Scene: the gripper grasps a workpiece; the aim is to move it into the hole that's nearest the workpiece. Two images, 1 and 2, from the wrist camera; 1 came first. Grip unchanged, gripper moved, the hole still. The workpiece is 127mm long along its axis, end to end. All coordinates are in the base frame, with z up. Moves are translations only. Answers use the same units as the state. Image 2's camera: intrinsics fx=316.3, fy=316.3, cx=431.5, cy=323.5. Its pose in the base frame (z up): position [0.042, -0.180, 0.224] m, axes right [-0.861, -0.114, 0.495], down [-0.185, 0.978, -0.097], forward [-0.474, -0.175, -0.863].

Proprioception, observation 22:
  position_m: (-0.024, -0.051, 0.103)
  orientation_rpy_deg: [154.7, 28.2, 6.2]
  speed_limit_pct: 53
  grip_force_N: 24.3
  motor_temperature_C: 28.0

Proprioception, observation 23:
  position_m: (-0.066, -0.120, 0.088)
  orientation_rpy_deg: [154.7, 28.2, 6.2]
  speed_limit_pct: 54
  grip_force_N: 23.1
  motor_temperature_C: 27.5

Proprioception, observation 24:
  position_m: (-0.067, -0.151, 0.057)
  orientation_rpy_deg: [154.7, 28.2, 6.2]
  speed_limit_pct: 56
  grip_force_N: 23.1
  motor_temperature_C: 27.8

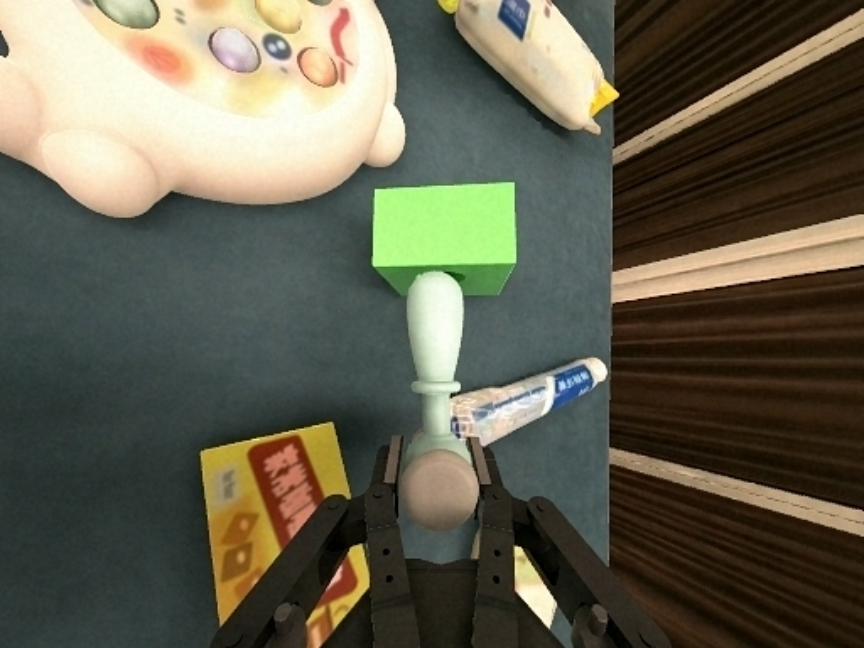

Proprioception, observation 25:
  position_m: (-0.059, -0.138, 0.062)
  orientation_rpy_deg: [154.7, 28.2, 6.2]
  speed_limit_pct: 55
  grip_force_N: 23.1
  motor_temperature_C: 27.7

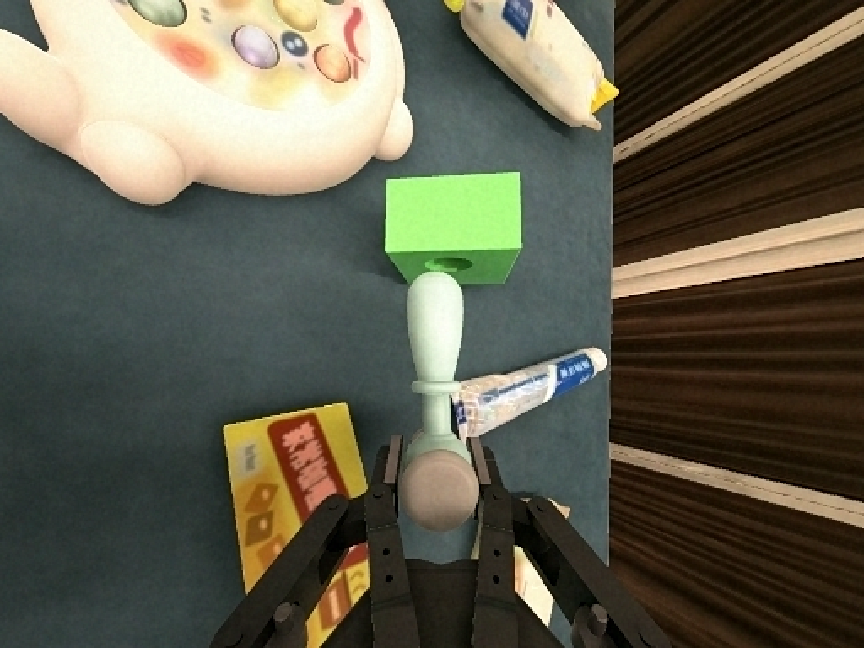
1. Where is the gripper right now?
(-0.059, -0.138, 0.062)
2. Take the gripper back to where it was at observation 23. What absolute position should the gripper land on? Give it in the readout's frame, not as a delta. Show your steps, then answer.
Now at (-0.059, -0.138, 0.062)
Move by (-0.007, 0.018, 0.026)
x: -0.059 - 0.007 = -0.066
y: -0.138 + 0.018 = -0.120
z: 0.062 + 0.026 = 0.088
Answer: (-0.066, -0.120, 0.088)
